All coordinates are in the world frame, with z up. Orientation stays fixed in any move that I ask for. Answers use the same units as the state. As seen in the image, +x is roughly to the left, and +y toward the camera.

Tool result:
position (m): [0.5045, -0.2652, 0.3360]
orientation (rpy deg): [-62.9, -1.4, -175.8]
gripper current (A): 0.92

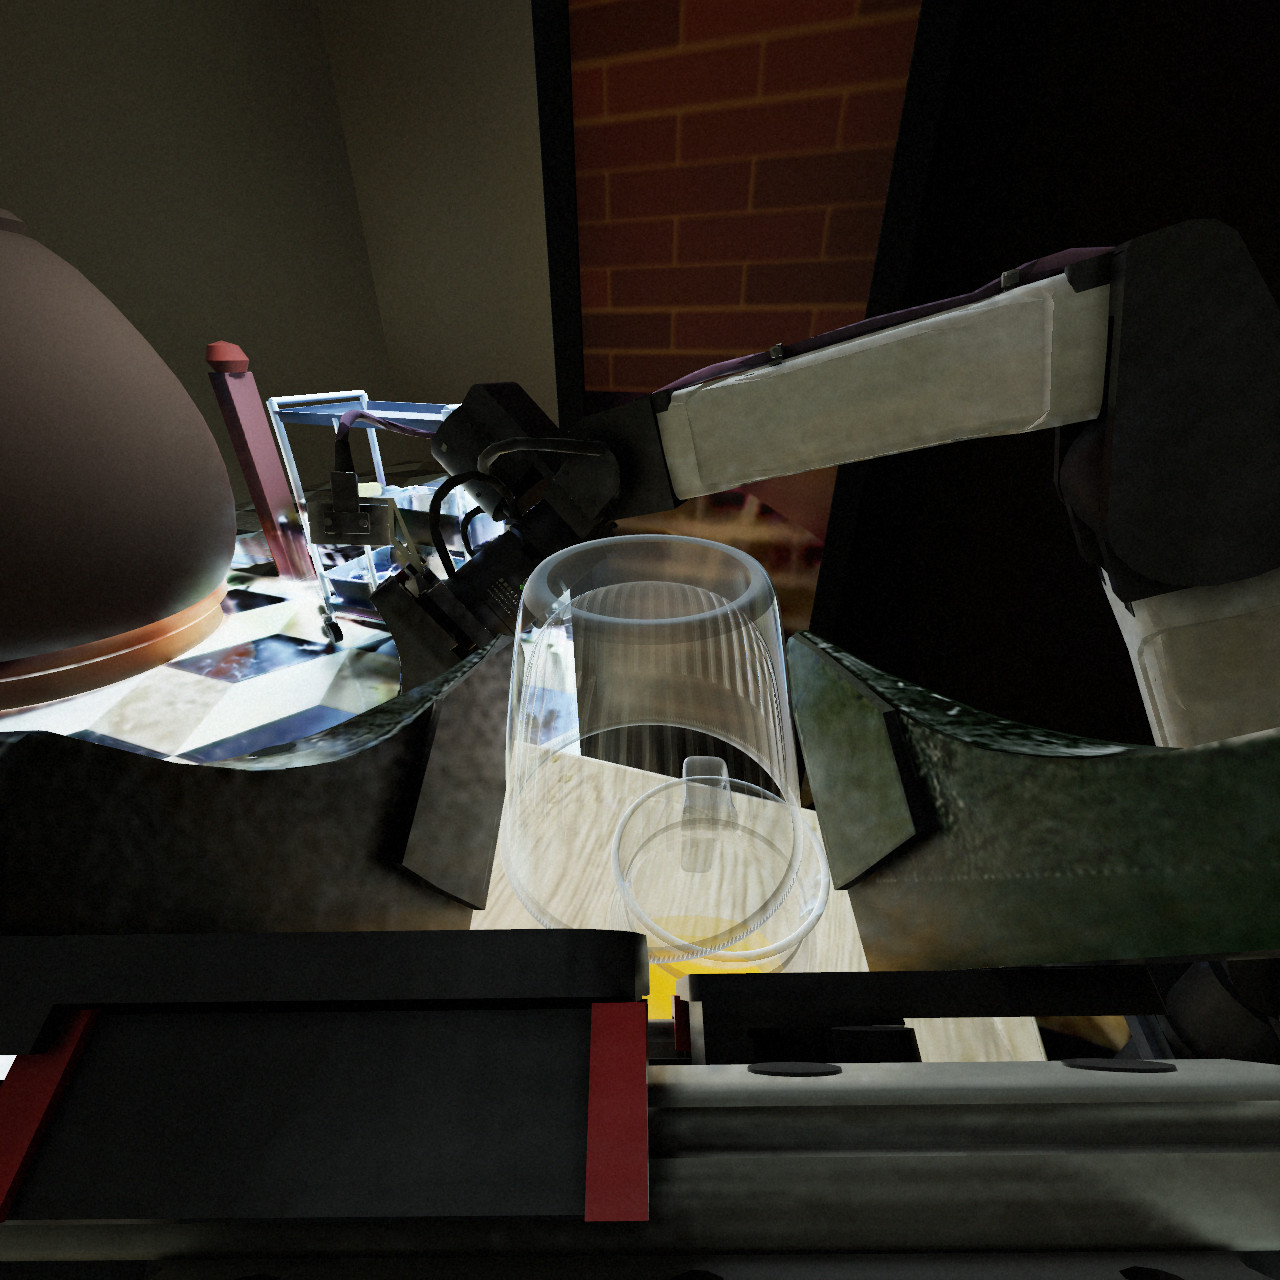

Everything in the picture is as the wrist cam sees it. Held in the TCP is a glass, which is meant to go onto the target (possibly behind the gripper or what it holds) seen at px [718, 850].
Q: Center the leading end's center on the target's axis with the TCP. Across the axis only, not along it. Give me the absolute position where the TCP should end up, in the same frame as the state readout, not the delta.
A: [0.4809, -0.2803, 0.3360]
